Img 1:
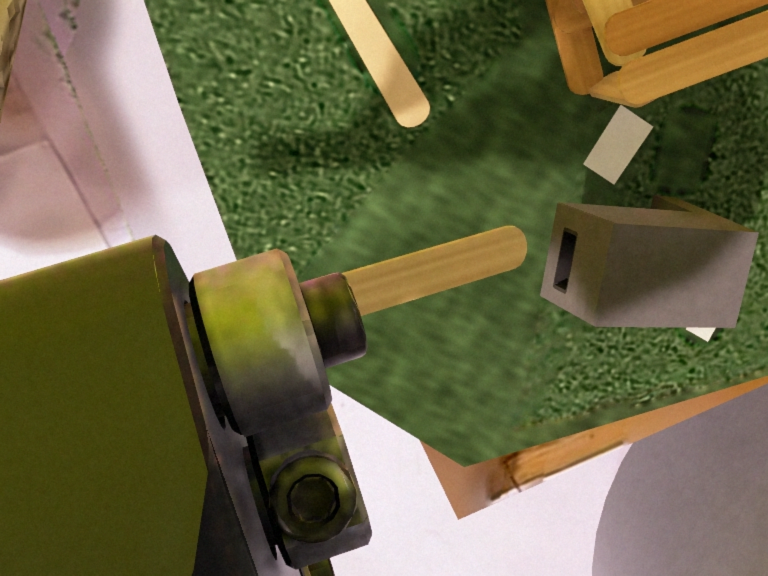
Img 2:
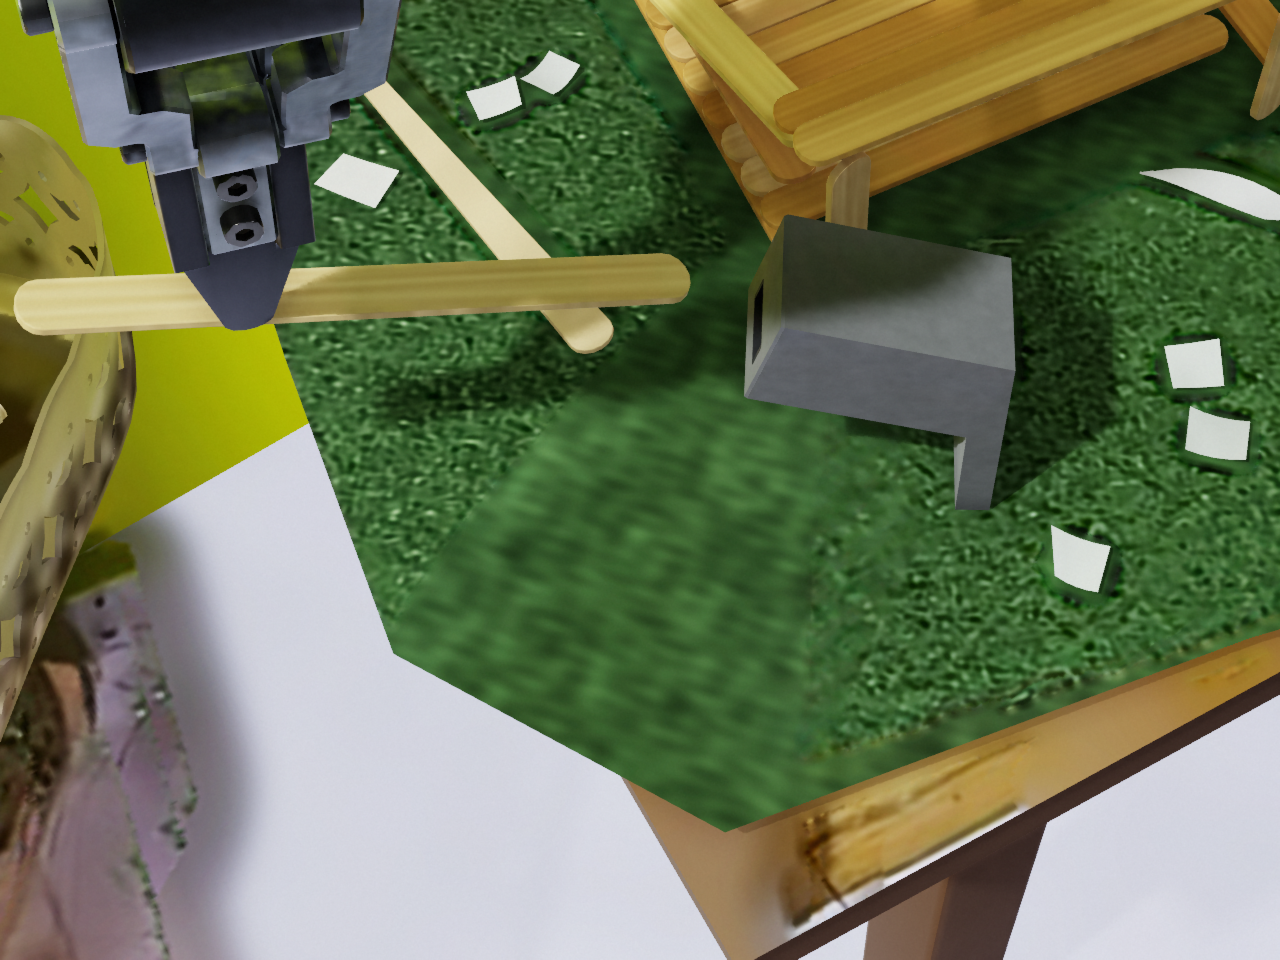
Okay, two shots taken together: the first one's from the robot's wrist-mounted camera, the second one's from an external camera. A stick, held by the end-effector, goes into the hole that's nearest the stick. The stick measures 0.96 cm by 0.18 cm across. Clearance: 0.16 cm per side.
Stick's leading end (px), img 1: (525, 242)
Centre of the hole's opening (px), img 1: (565, 260)
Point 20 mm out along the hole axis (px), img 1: (488, 257)
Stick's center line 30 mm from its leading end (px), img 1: (402, 279)
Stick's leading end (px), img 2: (688, 277)
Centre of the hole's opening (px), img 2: (757, 321)
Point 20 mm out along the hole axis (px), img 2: (644, 300)
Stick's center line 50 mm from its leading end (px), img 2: (400, 290)
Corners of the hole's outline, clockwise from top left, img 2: (763, 282), (760, 344), (752, 360), (754, 298)
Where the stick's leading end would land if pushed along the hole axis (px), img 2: (763, 291)
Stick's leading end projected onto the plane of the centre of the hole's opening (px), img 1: (575, 245)
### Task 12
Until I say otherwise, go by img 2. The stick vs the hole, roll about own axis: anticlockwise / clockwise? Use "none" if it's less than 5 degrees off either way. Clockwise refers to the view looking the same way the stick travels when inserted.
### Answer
none
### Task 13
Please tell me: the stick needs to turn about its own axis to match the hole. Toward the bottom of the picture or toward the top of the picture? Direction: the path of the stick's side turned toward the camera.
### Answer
Down
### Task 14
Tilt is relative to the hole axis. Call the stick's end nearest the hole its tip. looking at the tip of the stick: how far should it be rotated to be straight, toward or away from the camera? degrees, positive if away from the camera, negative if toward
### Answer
-12°
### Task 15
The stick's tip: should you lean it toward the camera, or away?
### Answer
toward
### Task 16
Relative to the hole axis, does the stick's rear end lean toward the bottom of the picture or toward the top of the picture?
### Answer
Down
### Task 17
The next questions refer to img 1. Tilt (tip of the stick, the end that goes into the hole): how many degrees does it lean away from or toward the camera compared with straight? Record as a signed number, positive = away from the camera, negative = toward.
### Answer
-2°
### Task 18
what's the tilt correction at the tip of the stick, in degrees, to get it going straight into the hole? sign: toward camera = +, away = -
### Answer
-2°
